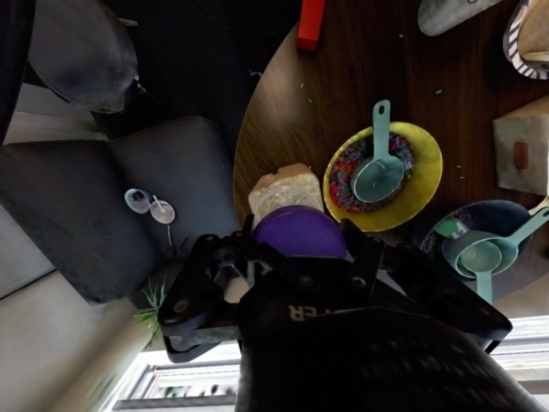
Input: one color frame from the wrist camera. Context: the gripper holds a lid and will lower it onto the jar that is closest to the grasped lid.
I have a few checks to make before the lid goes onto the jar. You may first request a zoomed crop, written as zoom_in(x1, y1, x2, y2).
zoom_in(240, 170, 410, 340)
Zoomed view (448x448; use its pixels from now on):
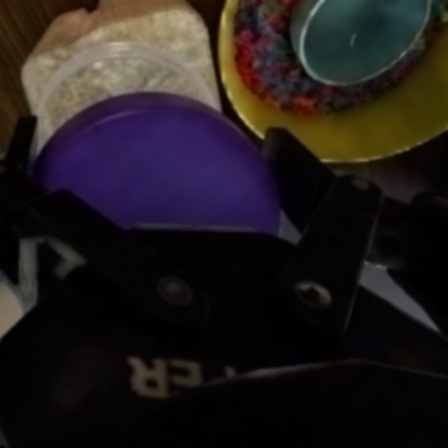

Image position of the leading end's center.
[145, 209]

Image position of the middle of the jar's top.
[126, 145]

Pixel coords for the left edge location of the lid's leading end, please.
[22, 222]

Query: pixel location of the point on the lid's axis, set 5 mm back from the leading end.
[147, 217]

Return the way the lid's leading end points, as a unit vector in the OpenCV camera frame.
[-0.02, -0.28, 0.96]

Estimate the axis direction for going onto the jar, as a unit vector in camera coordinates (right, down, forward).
[0.06, -0.36, 0.93]

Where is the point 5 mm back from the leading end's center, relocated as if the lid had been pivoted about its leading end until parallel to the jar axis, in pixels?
[146, 218]

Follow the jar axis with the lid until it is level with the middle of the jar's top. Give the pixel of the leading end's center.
[140, 162]

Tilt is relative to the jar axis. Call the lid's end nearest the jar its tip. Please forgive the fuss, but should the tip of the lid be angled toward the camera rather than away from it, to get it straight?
Yes

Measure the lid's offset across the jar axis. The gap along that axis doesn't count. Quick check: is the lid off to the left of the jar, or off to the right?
It's off to the right.

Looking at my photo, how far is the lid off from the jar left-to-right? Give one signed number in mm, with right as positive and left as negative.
+6 mm

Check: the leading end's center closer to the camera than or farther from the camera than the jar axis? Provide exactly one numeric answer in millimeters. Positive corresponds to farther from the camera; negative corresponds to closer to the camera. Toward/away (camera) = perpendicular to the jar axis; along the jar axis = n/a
9

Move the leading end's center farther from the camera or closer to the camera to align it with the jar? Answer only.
Closer

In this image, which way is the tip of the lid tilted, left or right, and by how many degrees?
Left, 5 degrees

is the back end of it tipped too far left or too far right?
right
